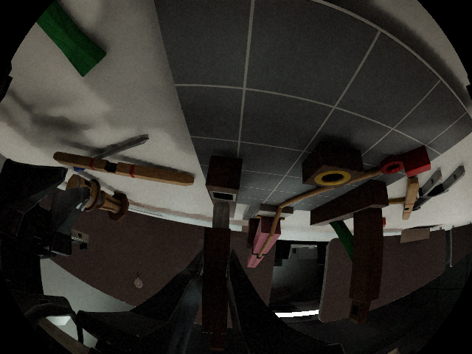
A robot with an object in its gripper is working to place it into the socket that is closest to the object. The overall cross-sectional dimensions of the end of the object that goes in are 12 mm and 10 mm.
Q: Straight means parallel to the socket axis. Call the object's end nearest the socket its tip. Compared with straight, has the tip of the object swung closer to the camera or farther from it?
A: closer
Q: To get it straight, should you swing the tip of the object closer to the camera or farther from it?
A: farther
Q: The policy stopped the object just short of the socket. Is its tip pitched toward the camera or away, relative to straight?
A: Its tip is pitched toward the camera.
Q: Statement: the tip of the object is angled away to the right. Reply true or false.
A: false
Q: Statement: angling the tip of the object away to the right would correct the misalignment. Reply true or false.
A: true
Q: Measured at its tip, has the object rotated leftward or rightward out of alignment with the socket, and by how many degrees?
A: Leftward, 5°
